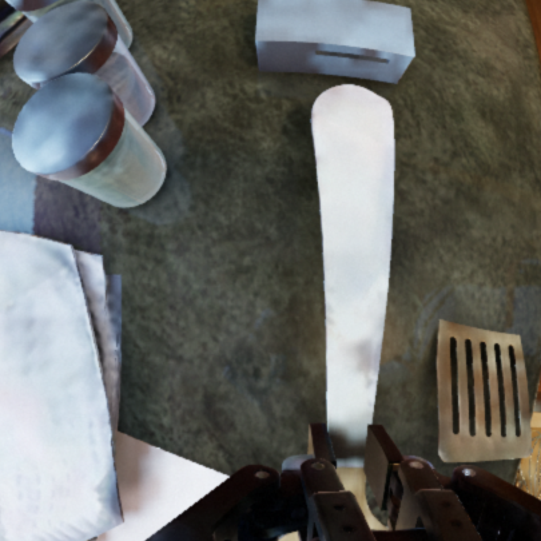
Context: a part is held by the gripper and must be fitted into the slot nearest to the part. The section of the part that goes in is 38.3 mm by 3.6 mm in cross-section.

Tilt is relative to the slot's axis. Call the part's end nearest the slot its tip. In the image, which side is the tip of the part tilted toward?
Left
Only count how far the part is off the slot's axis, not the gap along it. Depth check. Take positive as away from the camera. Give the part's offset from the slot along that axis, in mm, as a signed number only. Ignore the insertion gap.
-15.8
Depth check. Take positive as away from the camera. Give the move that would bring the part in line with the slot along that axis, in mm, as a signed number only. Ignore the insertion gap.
+15.8
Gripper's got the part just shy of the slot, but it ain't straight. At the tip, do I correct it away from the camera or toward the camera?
Toward
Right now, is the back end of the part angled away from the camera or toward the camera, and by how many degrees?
Toward the camera, 7.9 degrees
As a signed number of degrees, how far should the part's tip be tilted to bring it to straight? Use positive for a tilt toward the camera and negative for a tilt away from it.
+7.9°
